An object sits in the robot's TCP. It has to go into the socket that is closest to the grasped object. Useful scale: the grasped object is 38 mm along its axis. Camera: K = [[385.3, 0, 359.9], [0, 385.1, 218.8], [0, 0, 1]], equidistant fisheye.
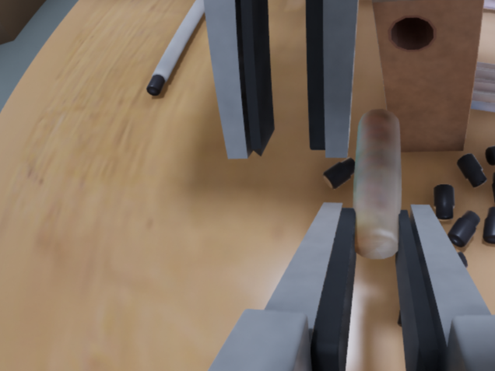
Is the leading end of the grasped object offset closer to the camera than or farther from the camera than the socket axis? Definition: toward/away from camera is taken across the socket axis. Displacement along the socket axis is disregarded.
farther
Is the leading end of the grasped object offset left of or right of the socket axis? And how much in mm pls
left, 9.5 mm
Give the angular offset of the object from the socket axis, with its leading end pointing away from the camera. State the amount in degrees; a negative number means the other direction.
12
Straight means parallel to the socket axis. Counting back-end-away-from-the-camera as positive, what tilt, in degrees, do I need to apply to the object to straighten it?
12 degrees
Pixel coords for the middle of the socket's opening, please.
[412, 34]
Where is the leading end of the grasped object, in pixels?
[379, 121]
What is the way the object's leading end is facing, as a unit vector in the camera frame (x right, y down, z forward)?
[0.05, -0.81, 0.58]
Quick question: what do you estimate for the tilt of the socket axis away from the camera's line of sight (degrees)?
39 degrees
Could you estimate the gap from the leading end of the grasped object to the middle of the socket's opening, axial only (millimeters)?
26.1 mm
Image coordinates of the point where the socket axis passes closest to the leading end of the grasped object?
[417, 101]
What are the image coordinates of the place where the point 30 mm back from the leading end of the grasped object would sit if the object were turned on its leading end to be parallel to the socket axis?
[377, 229]
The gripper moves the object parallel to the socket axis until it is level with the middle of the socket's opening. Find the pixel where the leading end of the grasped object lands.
[380, 55]
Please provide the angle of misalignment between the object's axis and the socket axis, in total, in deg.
12 degrees
